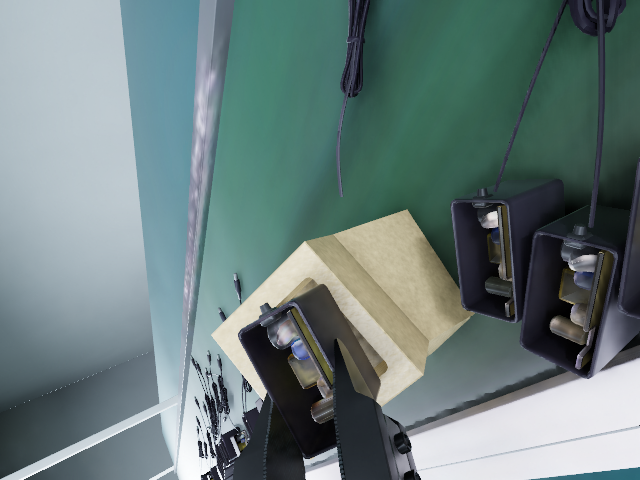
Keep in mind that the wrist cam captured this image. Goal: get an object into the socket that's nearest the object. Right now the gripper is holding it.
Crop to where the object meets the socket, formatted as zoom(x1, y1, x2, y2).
zoom(180, 170, 460, 450)
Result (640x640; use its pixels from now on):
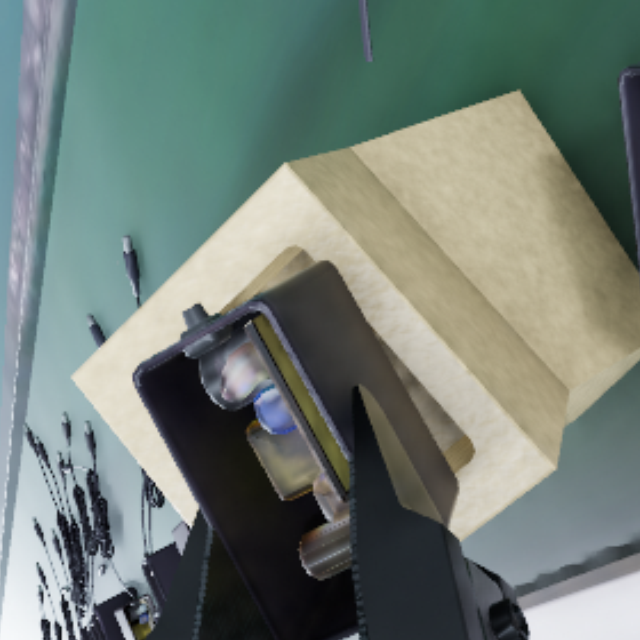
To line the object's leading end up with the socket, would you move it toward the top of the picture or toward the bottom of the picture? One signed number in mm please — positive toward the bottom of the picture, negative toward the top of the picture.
-2
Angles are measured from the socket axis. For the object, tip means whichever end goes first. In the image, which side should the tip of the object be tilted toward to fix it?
Right
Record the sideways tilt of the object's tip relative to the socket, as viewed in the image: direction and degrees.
Left, 3°
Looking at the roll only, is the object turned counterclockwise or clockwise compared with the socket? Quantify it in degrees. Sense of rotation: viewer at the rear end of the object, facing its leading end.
12° clockwise
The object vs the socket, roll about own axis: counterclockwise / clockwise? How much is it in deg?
12° clockwise
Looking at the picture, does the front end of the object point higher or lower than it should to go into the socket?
lower
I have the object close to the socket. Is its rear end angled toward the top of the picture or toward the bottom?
Top
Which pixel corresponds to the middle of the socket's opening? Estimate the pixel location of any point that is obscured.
(334, 388)
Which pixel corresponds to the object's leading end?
(339, 400)
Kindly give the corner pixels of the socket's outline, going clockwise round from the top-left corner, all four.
(199, 330), (295, 238), (482, 452), (372, 538)
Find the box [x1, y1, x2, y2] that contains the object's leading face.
[220, 253, 466, 546]
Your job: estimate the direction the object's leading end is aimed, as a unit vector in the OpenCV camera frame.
[0.27, -0.04, 0.96]
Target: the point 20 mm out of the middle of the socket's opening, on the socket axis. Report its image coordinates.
(298, 426)
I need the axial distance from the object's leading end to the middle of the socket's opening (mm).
1
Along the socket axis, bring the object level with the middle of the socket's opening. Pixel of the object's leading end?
(341, 398)
